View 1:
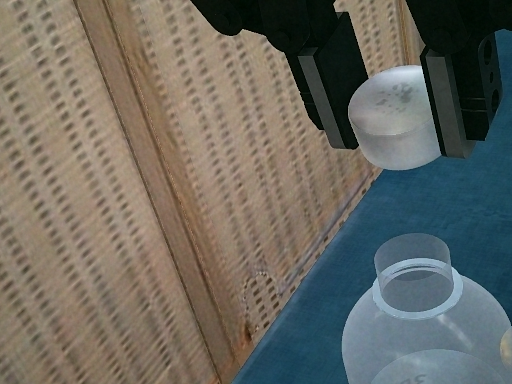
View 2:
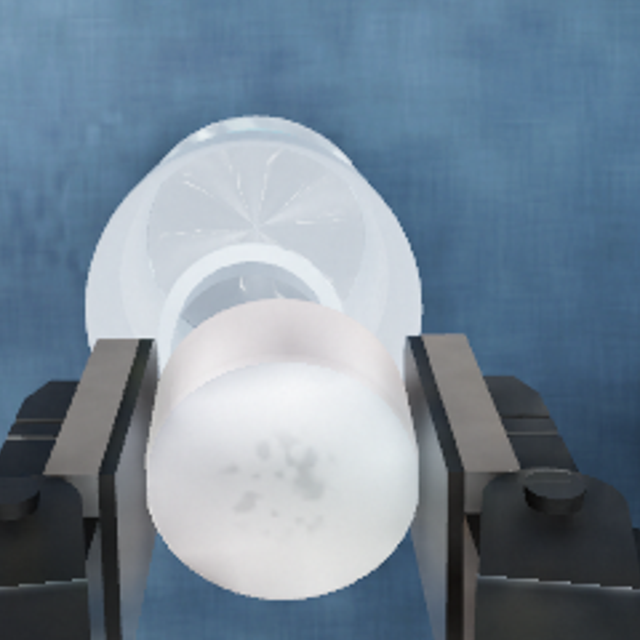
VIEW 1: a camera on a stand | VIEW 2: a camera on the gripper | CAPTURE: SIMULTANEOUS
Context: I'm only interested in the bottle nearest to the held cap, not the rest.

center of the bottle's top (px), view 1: (416, 286)
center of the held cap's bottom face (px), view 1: (408, 133)
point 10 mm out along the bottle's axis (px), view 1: (412, 264)
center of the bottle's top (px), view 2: (252, 337)
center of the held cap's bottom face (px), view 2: (280, 414)
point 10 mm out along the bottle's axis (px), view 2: (251, 351)
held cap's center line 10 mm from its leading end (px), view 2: (281, 460)
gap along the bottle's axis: 59.9 mm
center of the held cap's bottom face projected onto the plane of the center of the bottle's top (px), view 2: (275, 315)
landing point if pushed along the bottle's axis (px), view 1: (430, 281)

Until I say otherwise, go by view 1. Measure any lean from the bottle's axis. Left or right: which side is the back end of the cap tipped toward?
Left

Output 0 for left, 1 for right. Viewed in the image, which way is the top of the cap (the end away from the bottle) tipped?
0

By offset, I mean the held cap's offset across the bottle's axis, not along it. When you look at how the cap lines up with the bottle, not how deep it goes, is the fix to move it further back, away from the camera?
No

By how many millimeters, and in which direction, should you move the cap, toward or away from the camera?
1.5 mm toward the camera

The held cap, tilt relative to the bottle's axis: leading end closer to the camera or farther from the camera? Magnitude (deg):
13° farther

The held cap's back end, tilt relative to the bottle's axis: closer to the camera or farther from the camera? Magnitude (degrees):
13° closer
